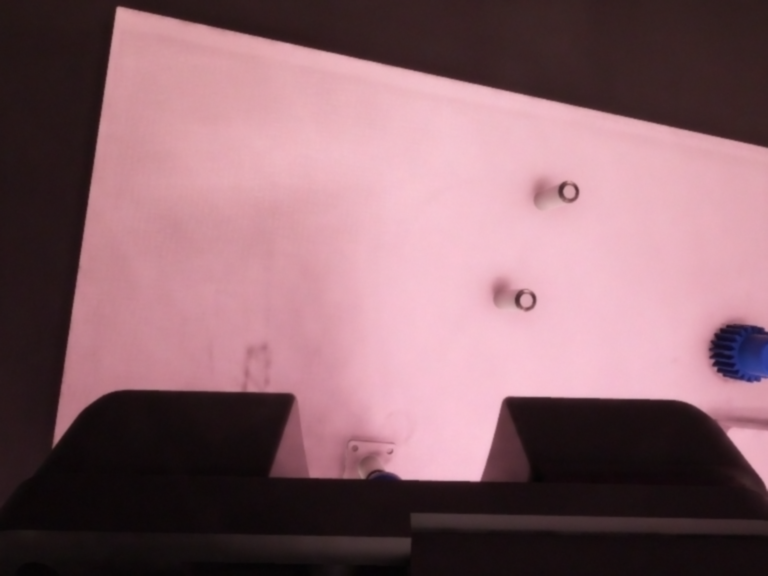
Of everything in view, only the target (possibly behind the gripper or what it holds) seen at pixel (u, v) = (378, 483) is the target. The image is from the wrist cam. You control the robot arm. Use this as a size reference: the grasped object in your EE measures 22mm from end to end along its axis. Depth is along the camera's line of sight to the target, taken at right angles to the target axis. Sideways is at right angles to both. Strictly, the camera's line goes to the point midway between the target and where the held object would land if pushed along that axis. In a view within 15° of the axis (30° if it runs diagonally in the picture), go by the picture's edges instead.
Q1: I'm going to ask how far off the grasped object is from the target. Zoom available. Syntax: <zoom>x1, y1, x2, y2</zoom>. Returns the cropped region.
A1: <zoom>330, 440, 430, 540</zoom>
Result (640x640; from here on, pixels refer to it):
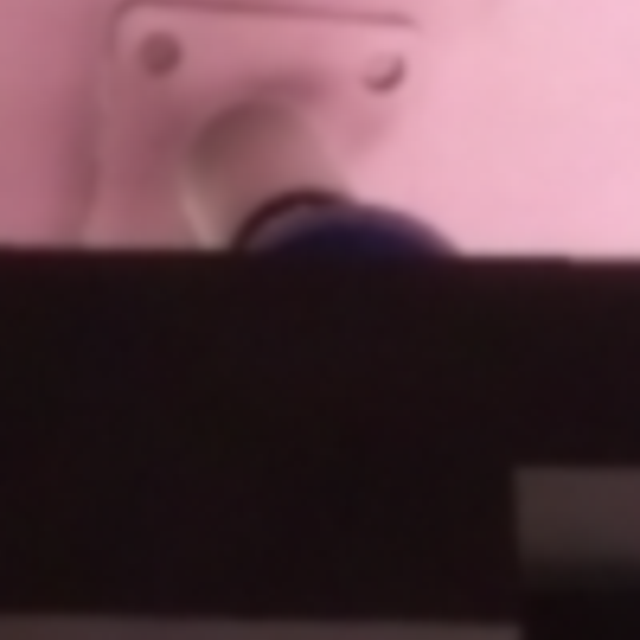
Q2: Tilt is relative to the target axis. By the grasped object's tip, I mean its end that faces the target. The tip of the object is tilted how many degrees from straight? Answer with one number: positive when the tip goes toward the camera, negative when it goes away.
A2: -8.0°
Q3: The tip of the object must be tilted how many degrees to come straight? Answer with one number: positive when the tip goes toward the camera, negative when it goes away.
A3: +8.0°
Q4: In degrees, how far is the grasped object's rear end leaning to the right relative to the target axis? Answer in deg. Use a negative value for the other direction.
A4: -8.2
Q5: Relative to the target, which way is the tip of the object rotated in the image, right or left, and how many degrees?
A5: Right, 8.2 degrees
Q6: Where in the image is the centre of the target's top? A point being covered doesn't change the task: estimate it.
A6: (308, 276)
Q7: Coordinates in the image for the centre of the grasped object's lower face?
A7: (350, 354)
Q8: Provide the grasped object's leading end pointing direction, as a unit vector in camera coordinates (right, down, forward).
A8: [0.00, 0.06, 1.00]
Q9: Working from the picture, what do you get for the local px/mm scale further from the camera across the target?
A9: 19.5
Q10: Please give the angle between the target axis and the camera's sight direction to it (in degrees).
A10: 22.4°
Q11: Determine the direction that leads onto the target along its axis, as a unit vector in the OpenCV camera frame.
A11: [-0.19, 0.00, 0.98]
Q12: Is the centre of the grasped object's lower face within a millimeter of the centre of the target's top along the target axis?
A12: no
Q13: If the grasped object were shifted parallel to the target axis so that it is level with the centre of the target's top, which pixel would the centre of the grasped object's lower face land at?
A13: (312, 281)
